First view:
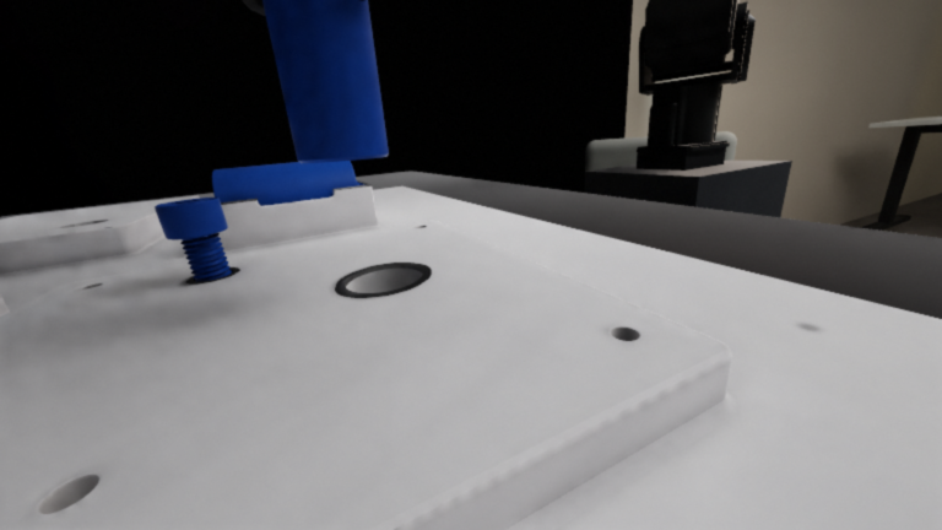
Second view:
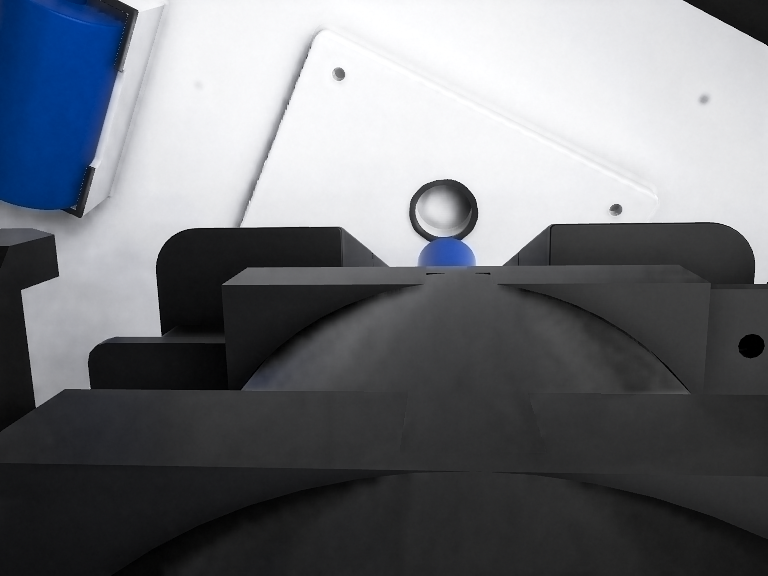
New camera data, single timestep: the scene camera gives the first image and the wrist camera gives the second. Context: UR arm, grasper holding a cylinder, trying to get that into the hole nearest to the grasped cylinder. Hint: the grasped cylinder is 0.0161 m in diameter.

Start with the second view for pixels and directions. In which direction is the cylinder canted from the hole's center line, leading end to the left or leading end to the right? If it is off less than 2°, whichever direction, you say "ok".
ok

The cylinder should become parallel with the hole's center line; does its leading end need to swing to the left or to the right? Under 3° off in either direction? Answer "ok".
ok

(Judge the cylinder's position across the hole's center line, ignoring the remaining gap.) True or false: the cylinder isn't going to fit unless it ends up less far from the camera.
True

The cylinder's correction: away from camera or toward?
Toward the camera.
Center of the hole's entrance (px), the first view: (384, 277)
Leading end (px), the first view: (345, 159)
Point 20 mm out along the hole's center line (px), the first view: (368, 187)
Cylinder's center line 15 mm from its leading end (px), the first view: (329, 69)
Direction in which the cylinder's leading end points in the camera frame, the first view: [0.07, 0.94, 0.33]
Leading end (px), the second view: (446, 264)
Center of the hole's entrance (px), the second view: (443, 212)
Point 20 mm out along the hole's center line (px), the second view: (441, 237)
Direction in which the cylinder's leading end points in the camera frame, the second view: [0.08, -0.45, 0.89]
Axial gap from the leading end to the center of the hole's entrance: 25.9 mm
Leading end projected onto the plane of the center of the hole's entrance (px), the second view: (448, 228)
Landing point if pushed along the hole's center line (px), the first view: (369, 287)

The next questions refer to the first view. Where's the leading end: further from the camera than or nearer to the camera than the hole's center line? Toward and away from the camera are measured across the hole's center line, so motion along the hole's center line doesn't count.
Nearer

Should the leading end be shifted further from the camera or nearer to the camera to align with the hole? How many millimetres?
Further, 4.4 mm
